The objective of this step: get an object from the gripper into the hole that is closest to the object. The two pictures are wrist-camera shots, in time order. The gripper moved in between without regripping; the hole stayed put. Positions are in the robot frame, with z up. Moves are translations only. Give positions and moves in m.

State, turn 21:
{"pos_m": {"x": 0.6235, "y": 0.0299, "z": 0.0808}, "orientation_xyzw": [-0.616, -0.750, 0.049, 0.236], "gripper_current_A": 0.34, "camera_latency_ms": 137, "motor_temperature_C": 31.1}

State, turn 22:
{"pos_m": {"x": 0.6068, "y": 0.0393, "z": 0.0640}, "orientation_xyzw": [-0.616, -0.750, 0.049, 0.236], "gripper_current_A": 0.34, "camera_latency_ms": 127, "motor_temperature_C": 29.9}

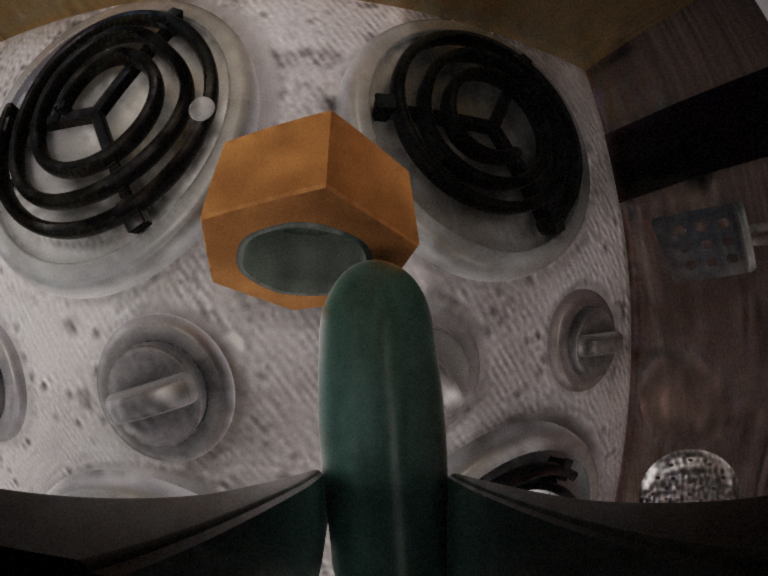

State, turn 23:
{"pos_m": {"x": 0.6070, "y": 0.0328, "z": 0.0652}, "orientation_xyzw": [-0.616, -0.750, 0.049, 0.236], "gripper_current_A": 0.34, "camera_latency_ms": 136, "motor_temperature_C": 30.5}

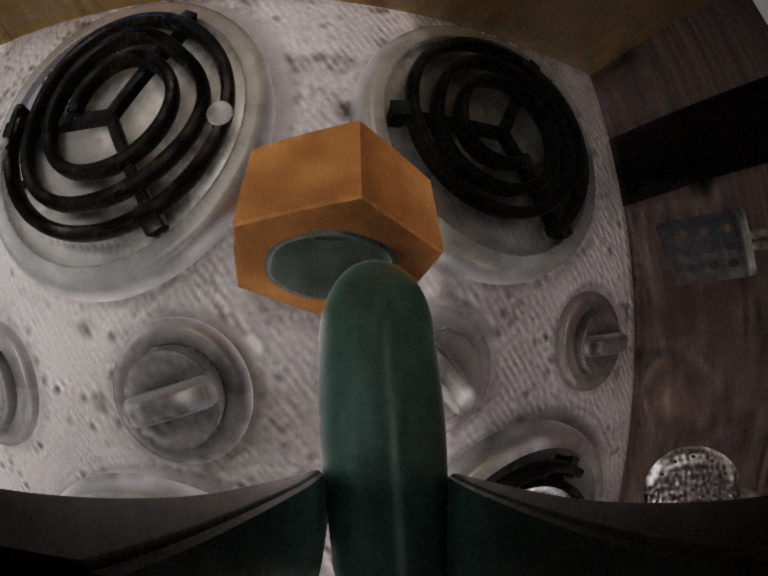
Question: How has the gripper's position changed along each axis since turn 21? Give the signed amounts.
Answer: {"x": -0.0165, "y": 0.0029, "z": -0.0156}
